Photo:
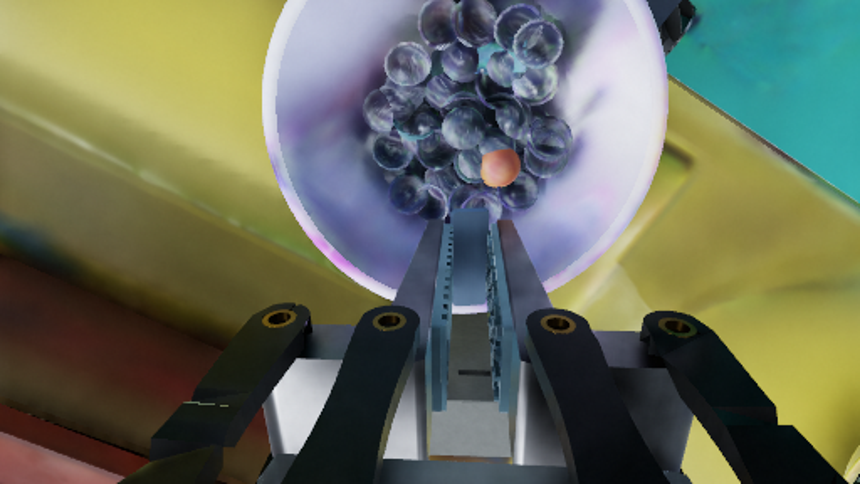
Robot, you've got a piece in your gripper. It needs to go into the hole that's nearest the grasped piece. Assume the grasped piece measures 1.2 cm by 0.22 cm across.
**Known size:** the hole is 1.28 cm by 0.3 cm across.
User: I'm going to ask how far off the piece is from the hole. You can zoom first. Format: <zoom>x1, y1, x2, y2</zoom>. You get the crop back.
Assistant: <zoom>260, 150, 560, 450</zoom>
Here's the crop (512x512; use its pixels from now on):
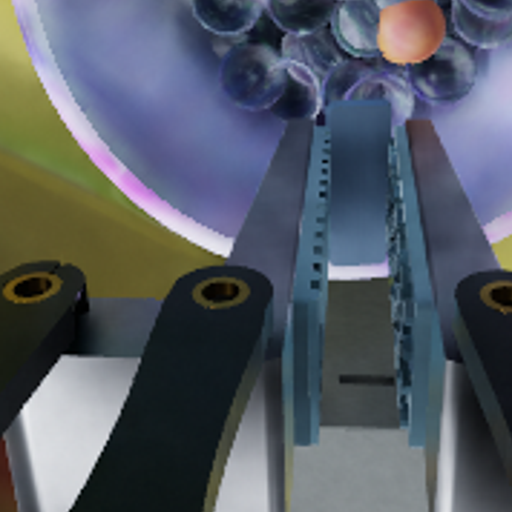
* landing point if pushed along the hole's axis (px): (351, 400)
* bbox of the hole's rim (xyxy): [337, 375, 395, 385]
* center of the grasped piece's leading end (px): (356, 264)
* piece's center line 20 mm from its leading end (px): (358, 173)
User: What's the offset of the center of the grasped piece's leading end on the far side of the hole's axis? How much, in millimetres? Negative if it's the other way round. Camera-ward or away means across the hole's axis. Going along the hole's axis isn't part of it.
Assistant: -7
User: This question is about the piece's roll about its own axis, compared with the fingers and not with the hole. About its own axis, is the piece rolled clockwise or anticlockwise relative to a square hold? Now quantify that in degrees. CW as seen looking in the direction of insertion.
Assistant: 8 degrees anticlockwise
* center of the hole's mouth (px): (366, 380)
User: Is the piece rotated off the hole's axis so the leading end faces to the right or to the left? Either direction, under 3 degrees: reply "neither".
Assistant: neither
